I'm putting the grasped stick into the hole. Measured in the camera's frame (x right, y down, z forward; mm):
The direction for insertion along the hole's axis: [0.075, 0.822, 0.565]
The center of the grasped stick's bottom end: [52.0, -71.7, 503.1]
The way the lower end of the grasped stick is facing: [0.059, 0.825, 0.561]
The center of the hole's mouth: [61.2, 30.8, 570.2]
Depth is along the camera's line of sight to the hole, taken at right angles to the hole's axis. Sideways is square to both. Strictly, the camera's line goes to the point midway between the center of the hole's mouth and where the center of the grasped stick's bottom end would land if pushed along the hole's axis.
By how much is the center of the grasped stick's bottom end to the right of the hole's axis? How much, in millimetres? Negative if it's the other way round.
-0.2
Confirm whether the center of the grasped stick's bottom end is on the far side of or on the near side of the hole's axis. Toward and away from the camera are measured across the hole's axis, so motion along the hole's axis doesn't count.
Far side
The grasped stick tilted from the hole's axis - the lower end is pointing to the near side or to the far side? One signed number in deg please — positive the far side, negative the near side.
-0.4
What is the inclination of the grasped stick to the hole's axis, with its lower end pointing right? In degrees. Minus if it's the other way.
-0.9
